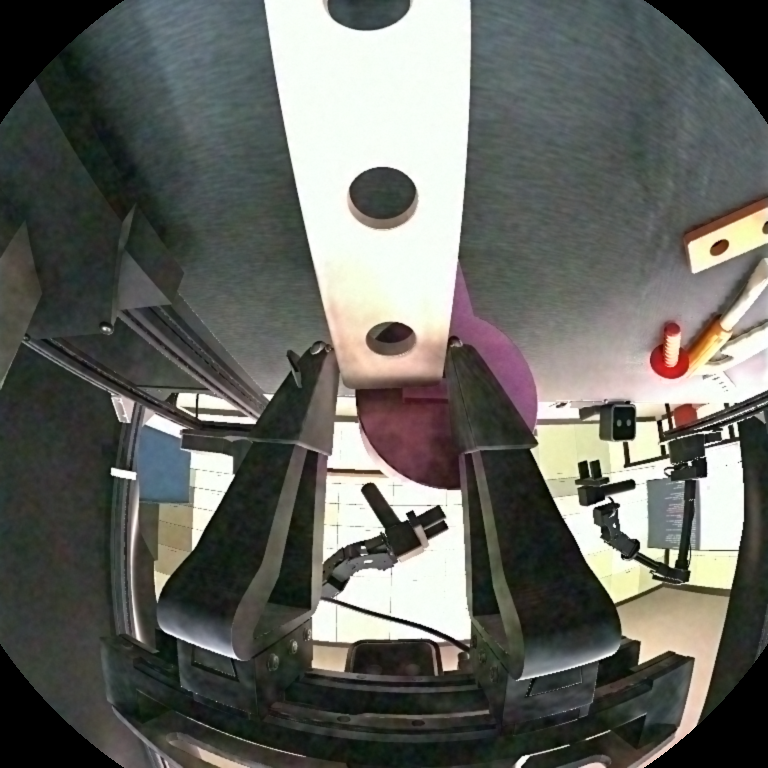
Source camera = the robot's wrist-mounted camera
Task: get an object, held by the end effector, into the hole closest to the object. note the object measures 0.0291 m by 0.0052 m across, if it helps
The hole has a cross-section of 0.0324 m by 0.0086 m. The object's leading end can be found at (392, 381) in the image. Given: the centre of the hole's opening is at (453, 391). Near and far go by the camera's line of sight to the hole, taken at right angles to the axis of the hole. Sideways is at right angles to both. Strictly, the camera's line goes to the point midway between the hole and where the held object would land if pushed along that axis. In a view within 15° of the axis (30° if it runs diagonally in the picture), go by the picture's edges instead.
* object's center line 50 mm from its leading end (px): (383, 229)
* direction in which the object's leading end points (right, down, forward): [0.05, 0.58, 0.81]
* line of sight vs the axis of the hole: 23.7 deg
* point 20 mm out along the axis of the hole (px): (472, 366)
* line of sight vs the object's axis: 35.8 deg
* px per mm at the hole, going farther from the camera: 2.9
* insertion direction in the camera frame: [-0.05, 0.34, 0.94]
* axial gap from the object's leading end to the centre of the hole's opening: 3 mm
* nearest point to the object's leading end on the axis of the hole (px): (455, 388)
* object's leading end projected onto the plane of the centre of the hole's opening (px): (392, 384)

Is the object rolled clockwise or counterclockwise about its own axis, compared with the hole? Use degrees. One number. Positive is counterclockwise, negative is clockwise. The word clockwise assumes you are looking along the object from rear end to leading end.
1.6

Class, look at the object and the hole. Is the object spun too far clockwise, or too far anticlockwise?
anticlockwise

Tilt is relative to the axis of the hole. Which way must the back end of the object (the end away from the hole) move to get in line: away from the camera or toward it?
Toward it

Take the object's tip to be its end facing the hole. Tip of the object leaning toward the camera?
Yes

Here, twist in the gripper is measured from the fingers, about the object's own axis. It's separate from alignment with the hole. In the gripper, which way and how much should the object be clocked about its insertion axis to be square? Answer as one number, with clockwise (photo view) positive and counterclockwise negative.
2.3°

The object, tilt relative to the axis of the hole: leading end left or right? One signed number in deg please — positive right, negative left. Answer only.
12.4

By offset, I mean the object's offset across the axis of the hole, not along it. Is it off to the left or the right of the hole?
left
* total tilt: 16.8 deg
